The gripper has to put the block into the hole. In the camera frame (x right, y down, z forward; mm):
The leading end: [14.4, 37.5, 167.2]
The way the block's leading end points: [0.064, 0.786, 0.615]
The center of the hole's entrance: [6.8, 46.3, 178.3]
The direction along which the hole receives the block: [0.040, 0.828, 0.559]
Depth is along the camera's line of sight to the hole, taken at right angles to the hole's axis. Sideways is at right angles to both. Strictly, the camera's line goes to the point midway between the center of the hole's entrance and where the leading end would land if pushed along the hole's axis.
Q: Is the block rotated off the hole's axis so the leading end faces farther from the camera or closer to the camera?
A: Farther

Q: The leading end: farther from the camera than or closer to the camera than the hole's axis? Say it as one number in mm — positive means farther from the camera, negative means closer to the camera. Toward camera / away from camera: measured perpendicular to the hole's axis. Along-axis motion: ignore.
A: -3.8

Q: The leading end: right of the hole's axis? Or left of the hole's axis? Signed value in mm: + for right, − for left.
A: 8.3

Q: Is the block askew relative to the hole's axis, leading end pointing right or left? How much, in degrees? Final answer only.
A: Right, 1.2°
